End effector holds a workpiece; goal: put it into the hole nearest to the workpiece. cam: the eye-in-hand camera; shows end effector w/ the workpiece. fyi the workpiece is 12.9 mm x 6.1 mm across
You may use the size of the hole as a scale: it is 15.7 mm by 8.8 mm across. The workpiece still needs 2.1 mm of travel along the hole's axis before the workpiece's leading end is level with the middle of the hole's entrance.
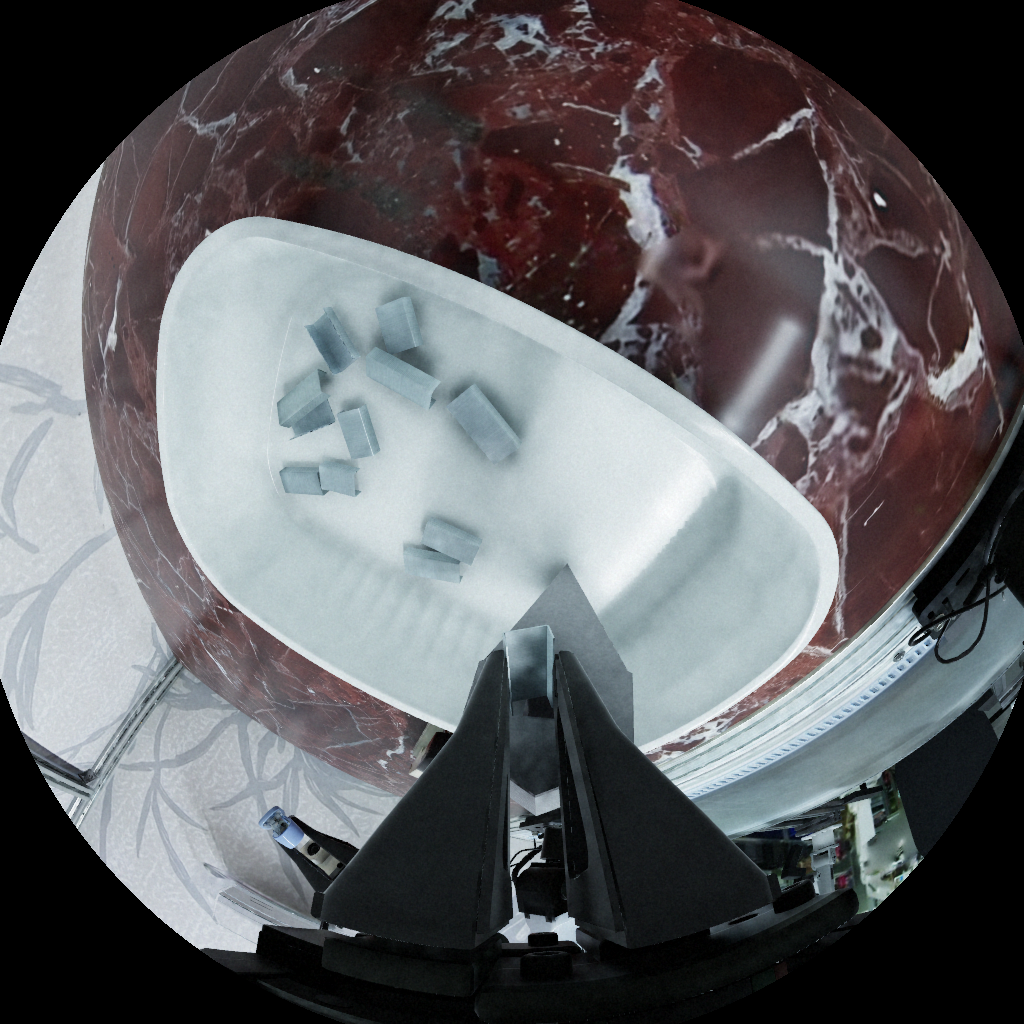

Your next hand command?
Tilt the workpiece's rear end 10° to the near side, pivoting on its leading end. Twist it 22° clockwise, as seen from its rear end. Shift the workpiece 6 mm right. Then guide it straight in.
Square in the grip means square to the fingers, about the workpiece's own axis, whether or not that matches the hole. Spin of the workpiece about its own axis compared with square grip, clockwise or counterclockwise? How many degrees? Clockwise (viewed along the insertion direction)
11° counterclockwise
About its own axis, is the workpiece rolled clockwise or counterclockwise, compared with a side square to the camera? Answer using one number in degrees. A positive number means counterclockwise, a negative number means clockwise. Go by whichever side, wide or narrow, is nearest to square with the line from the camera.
12
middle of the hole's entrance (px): (549, 706)
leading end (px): (530, 704)
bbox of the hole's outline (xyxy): [522, 692, 575, 720]
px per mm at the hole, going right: 3.2
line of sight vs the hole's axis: 29°
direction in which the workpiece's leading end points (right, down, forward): [0.05, 0.93, 0.36]
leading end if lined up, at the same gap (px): (549, 703)
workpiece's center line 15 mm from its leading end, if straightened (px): (529, 679)
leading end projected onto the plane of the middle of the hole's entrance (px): (530, 707)
